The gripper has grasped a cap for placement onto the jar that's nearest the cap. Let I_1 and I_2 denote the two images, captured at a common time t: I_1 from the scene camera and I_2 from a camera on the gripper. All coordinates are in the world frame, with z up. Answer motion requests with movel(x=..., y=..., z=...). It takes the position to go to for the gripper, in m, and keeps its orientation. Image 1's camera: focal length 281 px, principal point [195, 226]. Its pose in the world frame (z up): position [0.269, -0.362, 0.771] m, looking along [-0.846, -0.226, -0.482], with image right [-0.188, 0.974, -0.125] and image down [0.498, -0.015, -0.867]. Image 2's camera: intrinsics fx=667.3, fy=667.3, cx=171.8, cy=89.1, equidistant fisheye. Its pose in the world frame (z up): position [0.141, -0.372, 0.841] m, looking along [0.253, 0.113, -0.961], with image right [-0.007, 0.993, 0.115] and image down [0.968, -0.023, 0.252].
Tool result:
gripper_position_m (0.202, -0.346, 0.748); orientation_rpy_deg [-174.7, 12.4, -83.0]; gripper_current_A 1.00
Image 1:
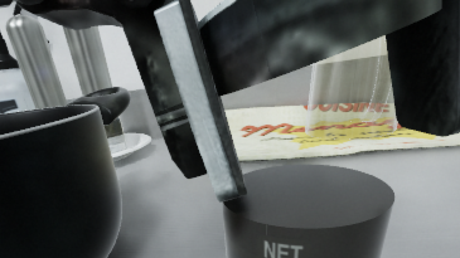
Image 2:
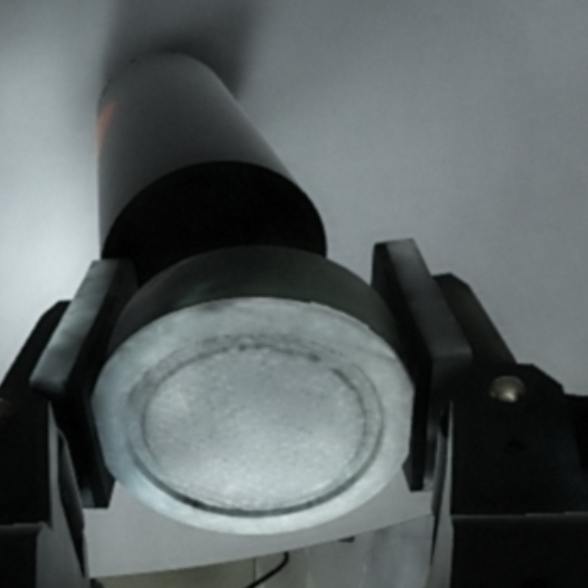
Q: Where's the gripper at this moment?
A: (0.202, -0.346, 0.748)
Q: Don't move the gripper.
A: movel(x=0.202, y=-0.346, z=0.748)
